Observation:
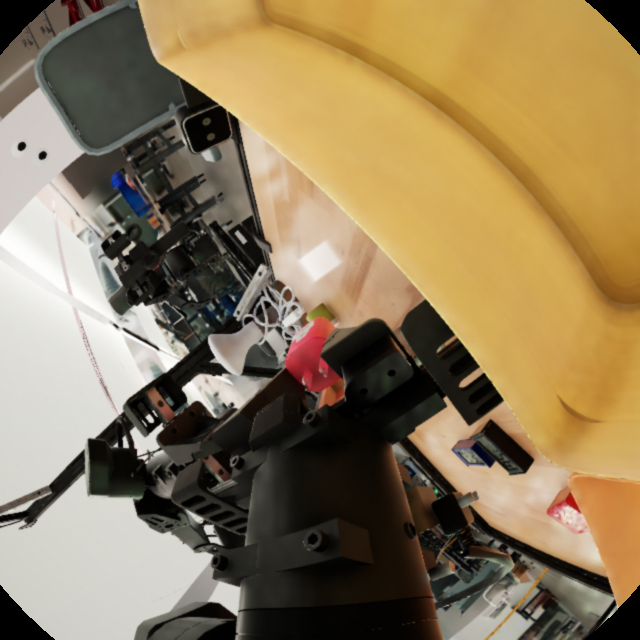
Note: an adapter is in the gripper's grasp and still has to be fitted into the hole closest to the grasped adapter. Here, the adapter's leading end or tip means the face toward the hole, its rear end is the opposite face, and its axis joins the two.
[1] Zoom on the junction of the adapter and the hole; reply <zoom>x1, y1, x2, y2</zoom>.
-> <zoom>270, 310, 390, 430</zoom>
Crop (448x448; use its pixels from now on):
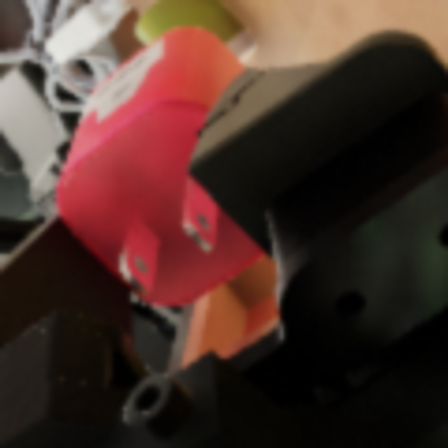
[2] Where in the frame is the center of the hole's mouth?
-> x=278, y=268
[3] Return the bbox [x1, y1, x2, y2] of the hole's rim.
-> [195, 182, 359, 366]
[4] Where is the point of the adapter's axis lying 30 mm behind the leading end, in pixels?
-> x=131, y=108
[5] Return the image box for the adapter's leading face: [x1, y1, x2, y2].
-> [181, 142, 294, 313]
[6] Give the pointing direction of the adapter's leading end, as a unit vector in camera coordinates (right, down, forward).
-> [0.65, 0.73, 0.22]
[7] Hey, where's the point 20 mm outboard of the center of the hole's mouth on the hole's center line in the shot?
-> x=214, y=187
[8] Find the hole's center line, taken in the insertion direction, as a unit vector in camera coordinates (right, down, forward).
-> [0.60, 0.79, 0.12]
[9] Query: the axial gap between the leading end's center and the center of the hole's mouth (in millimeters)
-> 10.6 mm
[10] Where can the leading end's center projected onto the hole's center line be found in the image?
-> x=244, y=226
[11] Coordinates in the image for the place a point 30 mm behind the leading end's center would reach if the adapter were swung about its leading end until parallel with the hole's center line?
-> x=139, y=97
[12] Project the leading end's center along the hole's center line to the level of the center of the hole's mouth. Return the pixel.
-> x=270, y=265
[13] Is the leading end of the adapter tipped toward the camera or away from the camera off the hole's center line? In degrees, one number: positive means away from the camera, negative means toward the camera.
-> 6
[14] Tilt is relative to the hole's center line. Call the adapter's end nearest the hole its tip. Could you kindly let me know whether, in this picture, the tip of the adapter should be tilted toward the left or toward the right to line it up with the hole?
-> The tip should be tilted toward the left.
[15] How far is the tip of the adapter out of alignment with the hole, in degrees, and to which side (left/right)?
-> 4 degrees, right
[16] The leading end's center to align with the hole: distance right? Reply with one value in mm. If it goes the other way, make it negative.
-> 0.7
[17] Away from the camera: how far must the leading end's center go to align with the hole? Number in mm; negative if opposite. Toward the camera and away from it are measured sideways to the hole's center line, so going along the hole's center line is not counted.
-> -4.5
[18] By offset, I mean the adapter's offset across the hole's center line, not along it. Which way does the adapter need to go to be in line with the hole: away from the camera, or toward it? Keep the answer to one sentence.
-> It needs to go toward the camera.
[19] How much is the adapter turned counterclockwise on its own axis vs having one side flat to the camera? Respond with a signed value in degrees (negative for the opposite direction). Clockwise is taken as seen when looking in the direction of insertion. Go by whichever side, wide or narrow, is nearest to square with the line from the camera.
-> -20
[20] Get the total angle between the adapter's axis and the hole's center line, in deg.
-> 7°
